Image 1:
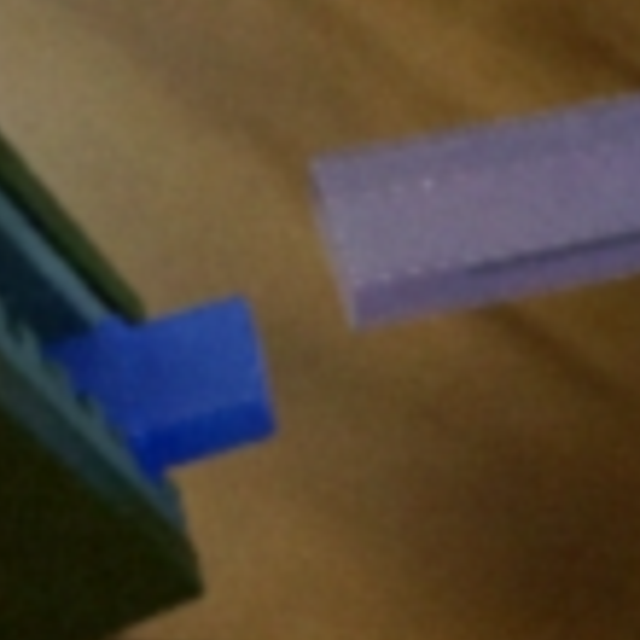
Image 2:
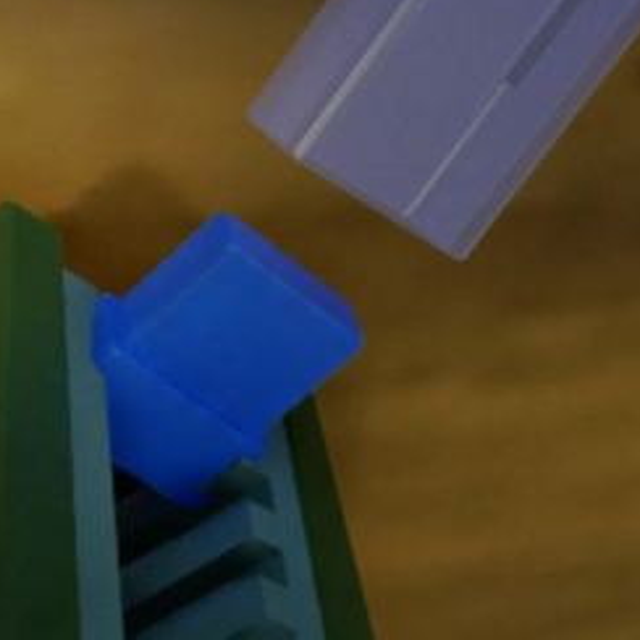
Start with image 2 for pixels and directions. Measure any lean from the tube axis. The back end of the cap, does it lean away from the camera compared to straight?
Yes
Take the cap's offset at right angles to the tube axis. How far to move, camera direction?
6.3 mm toward the camera.
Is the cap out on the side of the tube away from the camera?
Yes
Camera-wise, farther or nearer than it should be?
Farther
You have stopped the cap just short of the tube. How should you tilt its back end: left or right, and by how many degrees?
Right, 11°
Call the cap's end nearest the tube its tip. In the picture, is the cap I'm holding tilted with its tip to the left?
No
